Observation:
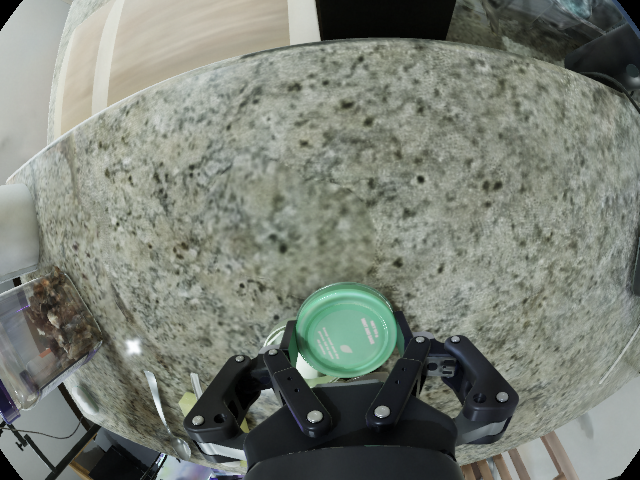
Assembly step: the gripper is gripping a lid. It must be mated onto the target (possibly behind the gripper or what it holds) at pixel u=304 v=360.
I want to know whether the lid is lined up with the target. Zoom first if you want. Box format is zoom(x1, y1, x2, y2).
zoom(210, 130, 500, 420)
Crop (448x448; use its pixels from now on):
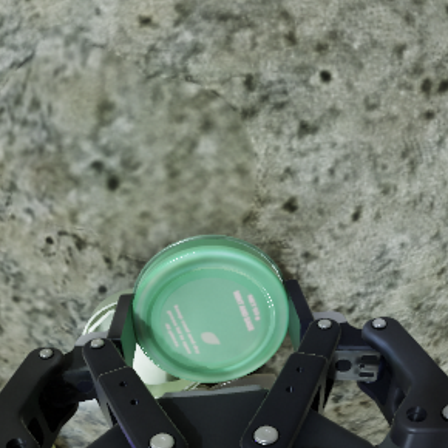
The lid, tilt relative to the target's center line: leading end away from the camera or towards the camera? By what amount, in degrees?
1.6° away
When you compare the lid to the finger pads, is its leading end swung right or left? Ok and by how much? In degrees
0.3° right
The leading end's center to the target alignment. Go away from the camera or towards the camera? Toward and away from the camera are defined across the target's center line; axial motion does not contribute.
Away
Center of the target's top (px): (145, 356)
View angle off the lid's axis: 29.7°
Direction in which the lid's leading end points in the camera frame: [0.07, -0.18, 0.98]
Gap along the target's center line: 3.1 mm
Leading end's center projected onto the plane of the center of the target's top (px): (210, 304)
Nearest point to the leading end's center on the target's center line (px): (144, 359)
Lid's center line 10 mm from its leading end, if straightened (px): (210, 318)
